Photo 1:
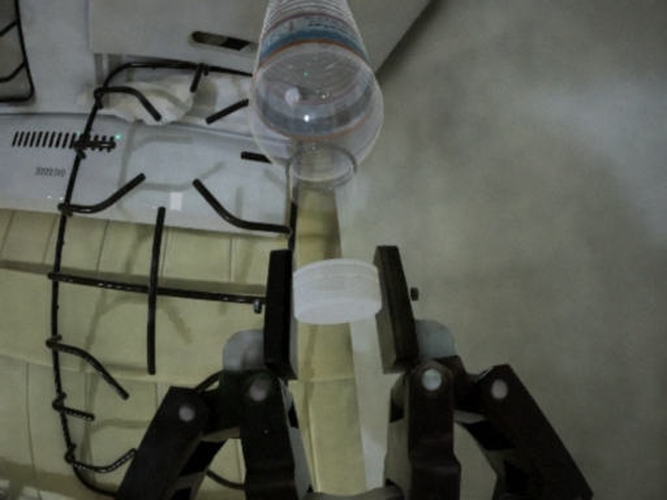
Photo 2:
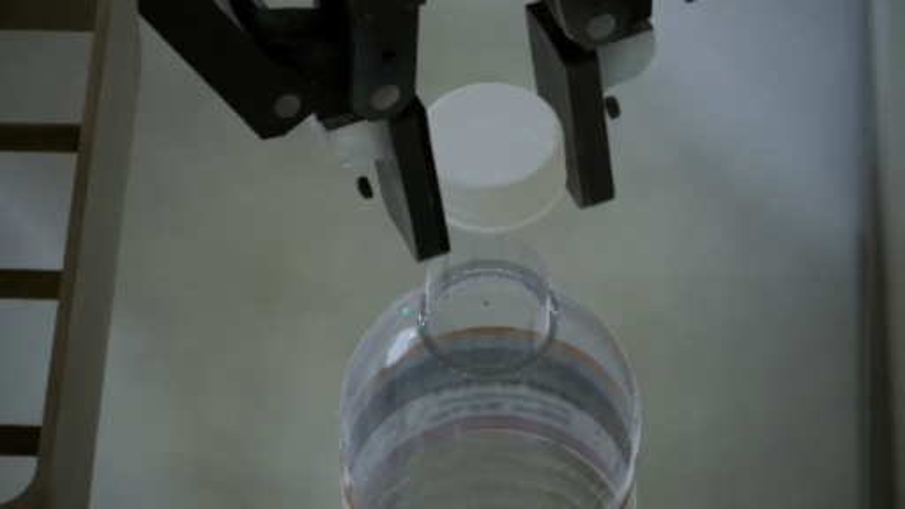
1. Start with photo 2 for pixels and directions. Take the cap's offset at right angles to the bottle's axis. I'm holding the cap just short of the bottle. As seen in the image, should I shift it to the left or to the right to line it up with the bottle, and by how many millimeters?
To the left, 0.7 mm
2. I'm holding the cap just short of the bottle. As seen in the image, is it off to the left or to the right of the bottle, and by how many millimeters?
To the right, 0.7 mm
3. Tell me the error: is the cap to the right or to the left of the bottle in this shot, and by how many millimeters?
To the right, 0.7 millimeters
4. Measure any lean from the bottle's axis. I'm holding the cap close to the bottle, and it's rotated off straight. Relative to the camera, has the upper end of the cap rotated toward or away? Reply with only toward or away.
away
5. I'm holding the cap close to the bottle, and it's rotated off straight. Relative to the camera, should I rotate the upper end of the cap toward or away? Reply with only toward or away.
toward
